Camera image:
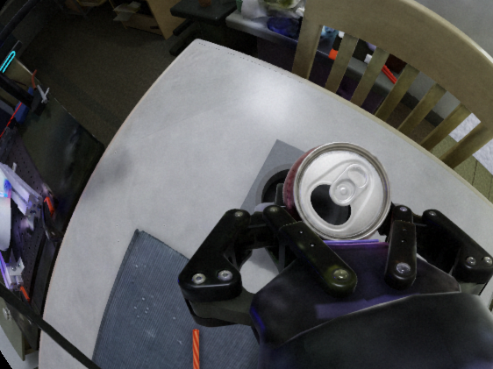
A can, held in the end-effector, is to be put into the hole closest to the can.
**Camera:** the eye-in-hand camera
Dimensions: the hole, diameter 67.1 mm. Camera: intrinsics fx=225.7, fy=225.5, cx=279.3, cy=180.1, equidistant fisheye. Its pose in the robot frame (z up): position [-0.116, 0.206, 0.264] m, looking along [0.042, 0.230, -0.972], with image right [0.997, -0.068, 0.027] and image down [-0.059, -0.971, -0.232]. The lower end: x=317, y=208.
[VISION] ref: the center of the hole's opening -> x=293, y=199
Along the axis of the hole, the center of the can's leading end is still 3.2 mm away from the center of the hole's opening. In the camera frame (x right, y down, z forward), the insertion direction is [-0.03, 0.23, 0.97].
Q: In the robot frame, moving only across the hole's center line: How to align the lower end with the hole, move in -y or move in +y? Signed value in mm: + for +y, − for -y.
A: +13
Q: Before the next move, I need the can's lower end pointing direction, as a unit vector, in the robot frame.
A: [0.07, 0.03, -1.00]
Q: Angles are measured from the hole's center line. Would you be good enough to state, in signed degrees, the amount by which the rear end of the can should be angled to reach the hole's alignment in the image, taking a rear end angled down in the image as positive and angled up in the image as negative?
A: -2°
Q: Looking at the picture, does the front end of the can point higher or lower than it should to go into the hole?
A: higher
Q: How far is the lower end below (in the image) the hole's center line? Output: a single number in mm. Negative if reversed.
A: +11
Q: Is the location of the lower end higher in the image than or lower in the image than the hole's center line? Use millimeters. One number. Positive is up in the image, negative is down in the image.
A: -11
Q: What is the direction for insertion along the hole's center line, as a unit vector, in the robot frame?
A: [0.00, 0.00, -1.00]
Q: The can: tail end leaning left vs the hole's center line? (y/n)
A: Yes
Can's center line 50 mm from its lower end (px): x=324, y=204
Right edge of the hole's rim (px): x=324, y=199
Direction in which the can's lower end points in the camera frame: [0.04, 0.20, 0.98]
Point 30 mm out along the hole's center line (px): x=295, y=194
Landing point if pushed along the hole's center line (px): x=316, y=209
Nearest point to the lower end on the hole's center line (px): x=293, y=198
